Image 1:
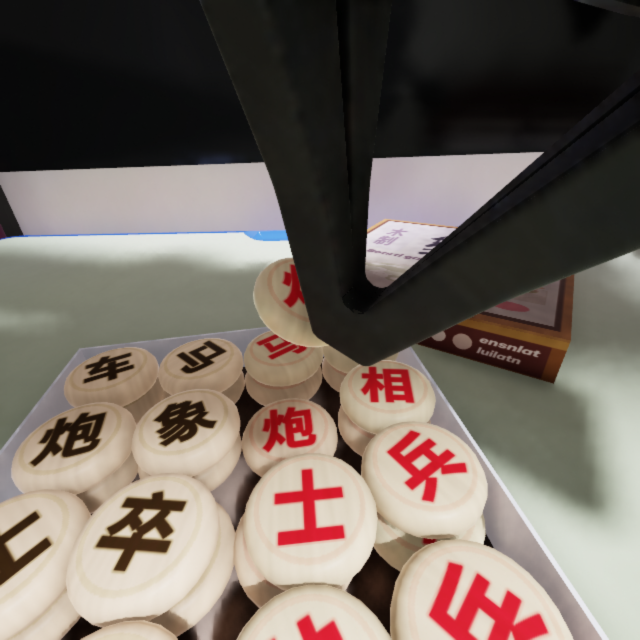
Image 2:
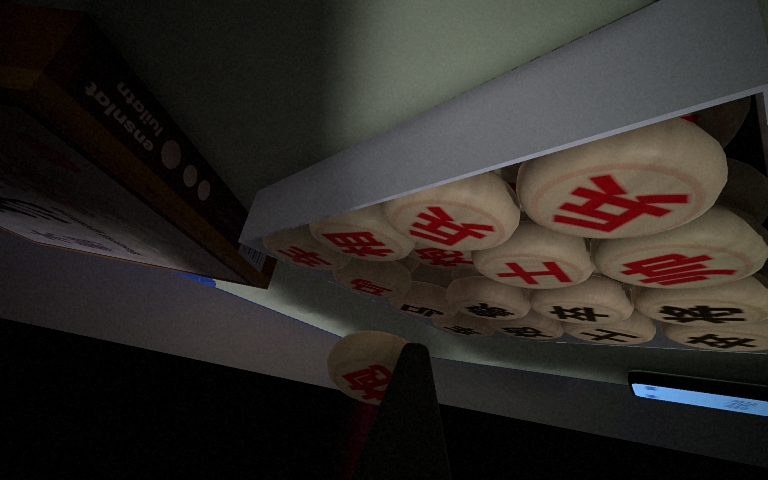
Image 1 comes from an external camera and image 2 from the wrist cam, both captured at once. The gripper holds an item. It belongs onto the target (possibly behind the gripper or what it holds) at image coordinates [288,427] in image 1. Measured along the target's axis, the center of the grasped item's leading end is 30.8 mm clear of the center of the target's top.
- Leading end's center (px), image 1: [302, 310]
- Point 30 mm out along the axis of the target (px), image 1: [277, 336]
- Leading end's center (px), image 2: [380, 356]
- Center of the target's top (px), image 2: [442, 256]
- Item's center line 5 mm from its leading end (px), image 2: [377, 373]
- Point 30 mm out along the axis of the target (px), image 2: [425, 362]
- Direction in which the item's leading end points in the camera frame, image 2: [0.17, -0.63, 0.76]
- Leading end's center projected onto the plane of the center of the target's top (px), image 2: [402, 251]
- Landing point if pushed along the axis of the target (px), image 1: [309, 398]

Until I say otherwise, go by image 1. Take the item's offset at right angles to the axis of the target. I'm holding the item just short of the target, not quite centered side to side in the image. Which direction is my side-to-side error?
Rightward.

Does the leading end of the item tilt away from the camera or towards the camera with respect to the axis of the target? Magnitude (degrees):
19.9° away

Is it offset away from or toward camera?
Away

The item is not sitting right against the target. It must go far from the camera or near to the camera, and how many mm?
Near to the camera, by 10.2 mm.

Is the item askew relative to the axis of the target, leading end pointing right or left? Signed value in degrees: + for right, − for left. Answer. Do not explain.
-19.1
